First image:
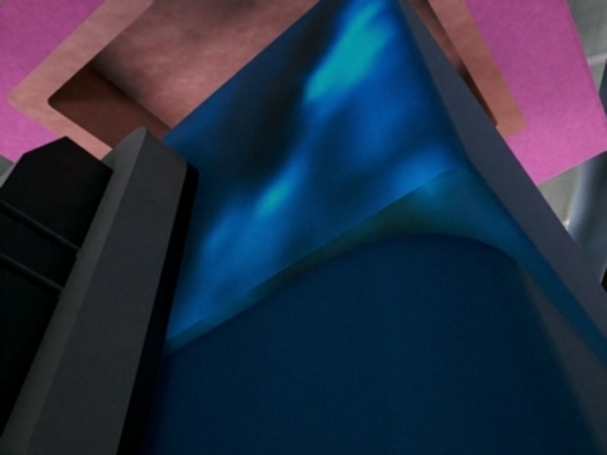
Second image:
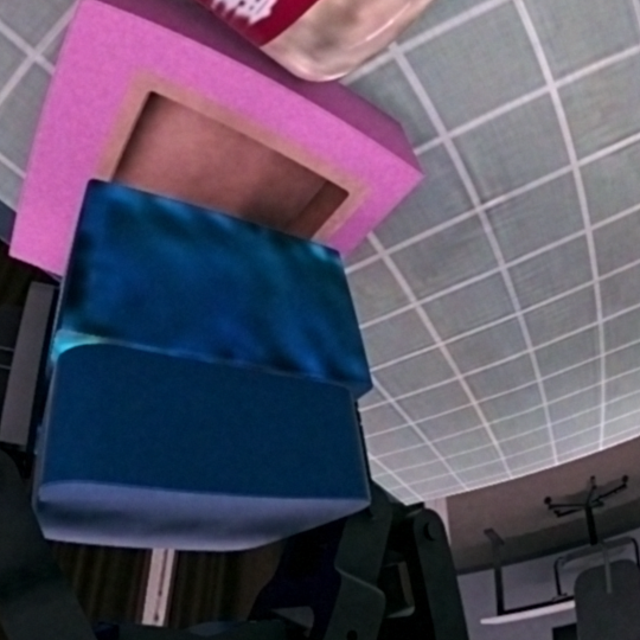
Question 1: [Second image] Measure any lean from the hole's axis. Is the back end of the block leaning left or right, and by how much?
Right, 9°

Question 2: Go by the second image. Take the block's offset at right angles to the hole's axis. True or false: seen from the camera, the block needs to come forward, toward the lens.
True

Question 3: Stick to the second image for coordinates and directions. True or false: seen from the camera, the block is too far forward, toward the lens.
False

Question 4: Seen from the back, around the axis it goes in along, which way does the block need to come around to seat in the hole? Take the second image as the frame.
Clockwise

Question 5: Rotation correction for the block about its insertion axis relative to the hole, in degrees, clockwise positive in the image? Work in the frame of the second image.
+3

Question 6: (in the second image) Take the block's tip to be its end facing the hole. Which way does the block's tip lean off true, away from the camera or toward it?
Toward

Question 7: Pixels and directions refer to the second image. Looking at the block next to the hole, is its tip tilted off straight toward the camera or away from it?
Its tip is tilted off toward the camera.

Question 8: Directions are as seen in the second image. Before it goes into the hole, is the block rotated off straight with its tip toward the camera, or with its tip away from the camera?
It's rotated with its tip toward the camera.

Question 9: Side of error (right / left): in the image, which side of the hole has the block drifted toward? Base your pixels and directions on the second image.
Left

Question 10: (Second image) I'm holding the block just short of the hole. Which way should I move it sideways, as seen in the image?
Right.

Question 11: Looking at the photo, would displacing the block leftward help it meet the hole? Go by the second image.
No
